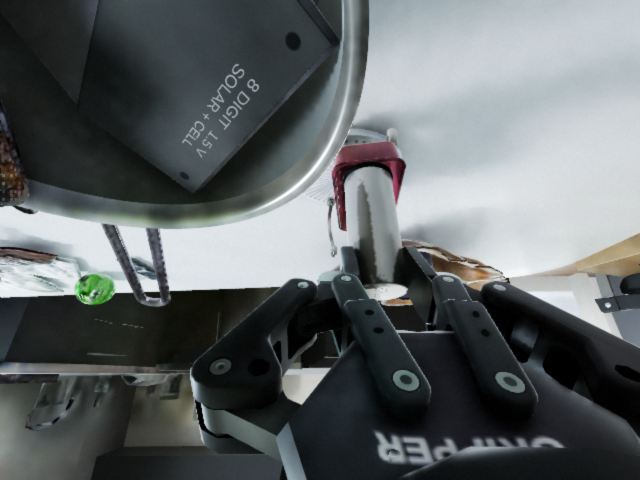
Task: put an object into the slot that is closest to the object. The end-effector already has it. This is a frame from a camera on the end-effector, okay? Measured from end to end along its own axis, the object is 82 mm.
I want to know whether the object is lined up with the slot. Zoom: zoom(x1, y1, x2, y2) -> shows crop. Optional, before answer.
zoom(120, 0, 510, 390)
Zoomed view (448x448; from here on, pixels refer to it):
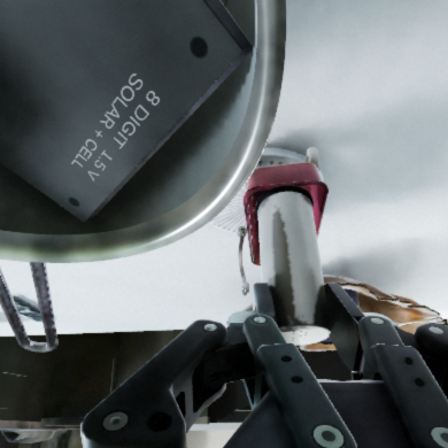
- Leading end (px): (284, 204)
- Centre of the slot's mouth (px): (283, 232)
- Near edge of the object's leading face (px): (282, 184)
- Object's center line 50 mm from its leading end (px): (291, 277)
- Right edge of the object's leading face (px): (313, 200)
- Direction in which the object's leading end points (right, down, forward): [0.00, -0.88, 0.48]
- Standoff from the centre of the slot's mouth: 0.0017 m
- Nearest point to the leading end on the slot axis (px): (283, 234)
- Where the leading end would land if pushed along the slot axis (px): (283, 202)

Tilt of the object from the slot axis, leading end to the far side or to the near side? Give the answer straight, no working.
Far side

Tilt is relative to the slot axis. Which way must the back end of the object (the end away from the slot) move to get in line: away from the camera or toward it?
Away from the camera

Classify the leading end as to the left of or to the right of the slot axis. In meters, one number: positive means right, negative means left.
0.0021

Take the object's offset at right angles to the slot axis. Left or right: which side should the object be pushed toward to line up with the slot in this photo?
left

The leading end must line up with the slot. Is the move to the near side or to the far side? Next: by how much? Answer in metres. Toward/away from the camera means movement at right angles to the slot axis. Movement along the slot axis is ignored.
Far side, 0.0350 m
